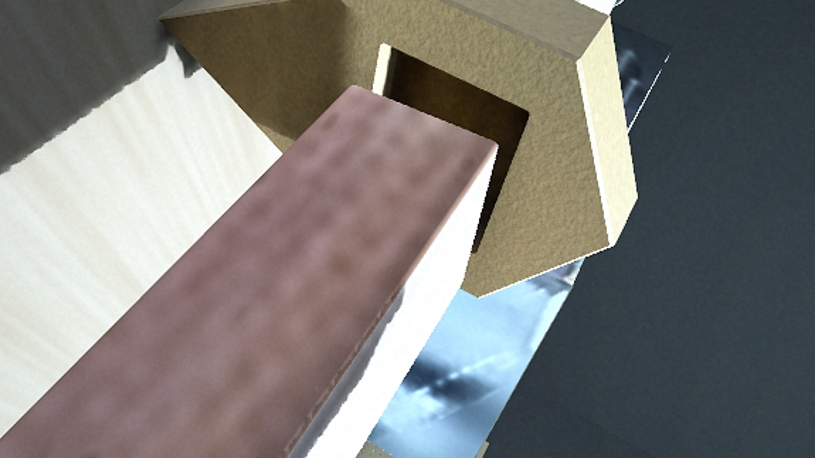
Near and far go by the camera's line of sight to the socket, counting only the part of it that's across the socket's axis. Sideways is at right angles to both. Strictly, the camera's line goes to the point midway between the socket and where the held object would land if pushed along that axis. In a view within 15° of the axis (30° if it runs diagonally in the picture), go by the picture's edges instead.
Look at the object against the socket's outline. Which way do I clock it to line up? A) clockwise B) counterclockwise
A
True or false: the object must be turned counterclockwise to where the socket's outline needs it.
False
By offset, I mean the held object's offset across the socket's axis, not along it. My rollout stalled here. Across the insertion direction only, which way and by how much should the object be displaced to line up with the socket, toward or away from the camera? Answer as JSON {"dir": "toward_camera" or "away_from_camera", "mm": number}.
{"dir": "toward_camera", "mm": 4.6}
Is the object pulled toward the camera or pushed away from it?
pushed
